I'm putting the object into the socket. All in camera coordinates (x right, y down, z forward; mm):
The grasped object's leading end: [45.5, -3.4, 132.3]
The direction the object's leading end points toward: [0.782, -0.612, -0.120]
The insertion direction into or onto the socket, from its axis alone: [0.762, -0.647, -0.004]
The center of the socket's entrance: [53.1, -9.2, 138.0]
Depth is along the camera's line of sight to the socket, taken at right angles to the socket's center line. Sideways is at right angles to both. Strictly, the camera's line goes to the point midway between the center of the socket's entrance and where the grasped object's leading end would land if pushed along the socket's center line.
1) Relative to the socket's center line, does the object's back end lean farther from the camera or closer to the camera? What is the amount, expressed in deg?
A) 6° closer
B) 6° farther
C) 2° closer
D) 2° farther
B
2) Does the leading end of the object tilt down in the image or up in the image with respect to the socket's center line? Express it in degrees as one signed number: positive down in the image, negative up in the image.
4
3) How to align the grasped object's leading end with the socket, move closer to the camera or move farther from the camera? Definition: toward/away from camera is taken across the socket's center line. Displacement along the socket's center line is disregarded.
farther
